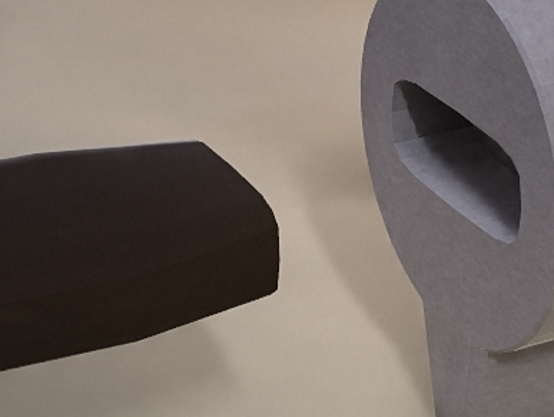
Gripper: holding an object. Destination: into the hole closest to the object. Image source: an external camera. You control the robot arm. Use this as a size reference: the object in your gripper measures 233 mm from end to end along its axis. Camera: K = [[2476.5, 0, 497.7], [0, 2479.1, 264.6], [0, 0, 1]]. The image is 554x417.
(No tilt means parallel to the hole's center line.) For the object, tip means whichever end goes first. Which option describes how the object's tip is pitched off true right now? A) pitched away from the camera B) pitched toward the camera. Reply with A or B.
A
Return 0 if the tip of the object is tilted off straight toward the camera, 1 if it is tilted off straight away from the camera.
1
